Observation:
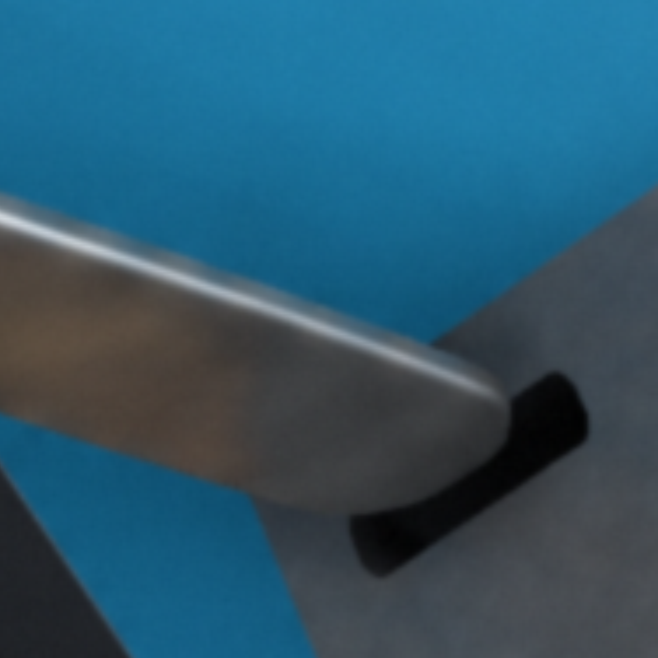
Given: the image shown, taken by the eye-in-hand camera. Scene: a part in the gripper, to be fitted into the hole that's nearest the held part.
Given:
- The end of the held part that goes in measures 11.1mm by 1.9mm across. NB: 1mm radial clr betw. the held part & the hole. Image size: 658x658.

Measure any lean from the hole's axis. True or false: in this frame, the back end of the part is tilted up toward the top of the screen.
False
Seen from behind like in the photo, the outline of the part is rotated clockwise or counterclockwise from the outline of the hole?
clockwise
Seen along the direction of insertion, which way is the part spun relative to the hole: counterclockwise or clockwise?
It's spun clockwise.
